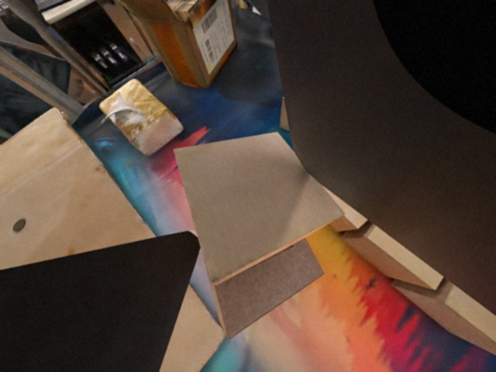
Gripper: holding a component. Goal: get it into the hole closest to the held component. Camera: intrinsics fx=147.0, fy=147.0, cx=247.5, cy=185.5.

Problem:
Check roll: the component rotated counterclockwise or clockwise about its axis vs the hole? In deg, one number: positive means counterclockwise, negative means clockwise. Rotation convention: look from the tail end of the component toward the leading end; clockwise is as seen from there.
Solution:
1
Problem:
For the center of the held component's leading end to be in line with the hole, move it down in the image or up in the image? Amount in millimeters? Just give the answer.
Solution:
up, 3.8 mm
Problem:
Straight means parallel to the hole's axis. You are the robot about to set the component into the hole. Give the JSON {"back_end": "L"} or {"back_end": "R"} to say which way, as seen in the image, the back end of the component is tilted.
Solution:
{"back_end": "L"}
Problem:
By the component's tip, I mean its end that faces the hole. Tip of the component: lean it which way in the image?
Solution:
Left
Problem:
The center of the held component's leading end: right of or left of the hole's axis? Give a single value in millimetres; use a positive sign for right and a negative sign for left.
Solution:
-12.5
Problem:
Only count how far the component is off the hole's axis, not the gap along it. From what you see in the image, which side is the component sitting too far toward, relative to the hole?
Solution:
The left
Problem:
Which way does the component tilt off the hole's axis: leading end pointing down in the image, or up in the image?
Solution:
down
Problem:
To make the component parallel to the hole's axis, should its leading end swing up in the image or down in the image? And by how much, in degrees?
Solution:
up, 4°
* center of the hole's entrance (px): [251, 225]
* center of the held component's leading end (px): [240, 226]
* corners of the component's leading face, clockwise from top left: [192, 206], [256, 186], [290, 245], [215, 285]
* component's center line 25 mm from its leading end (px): [244, 212]
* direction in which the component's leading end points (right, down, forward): [-0.16, 0.56, 0.81]
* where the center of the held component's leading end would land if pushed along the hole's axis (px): [237, 229]
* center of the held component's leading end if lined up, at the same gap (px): [255, 222]
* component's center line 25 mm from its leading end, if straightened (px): [249, 215]
